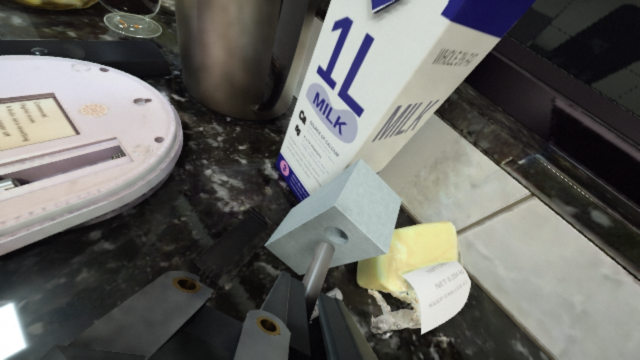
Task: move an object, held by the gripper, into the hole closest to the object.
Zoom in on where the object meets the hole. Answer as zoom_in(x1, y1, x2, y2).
zoom_in(260, 190, 400, 330)
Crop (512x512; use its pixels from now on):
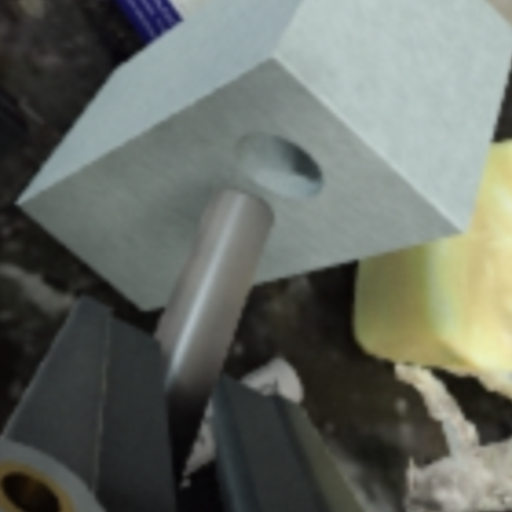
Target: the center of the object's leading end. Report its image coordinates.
[245, 201]
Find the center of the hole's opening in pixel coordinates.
[278, 166]
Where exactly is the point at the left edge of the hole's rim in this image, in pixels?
[235, 143]
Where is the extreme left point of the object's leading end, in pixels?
[215, 187]
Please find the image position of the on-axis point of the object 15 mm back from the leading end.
[209, 294]
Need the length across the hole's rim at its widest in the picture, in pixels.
97
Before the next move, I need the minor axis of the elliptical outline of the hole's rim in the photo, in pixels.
53
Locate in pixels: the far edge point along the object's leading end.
[240, 211]
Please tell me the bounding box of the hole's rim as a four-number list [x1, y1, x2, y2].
[234, 132, 323, 198]
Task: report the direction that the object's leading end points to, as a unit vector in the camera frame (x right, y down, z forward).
[0.37, -0.73, 0.58]
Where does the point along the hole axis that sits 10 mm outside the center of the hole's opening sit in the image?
[252, 218]
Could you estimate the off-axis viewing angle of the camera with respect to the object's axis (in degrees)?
69
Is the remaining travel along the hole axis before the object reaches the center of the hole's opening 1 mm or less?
no
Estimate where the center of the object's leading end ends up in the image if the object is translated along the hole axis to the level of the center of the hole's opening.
[258, 175]
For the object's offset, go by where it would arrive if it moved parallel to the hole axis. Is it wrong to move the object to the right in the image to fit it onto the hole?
No
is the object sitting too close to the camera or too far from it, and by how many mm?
too far from the camera, 5.1 mm
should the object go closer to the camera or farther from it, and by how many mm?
closer to the camera, 5.1 mm
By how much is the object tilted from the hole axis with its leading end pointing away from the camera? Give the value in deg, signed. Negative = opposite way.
-9
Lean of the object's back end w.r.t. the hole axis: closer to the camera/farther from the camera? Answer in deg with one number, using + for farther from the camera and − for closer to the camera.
+9
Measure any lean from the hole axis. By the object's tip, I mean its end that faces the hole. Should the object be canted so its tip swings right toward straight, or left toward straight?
Right
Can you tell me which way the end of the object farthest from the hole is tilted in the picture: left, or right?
Right
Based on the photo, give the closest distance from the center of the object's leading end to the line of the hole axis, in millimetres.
5.5
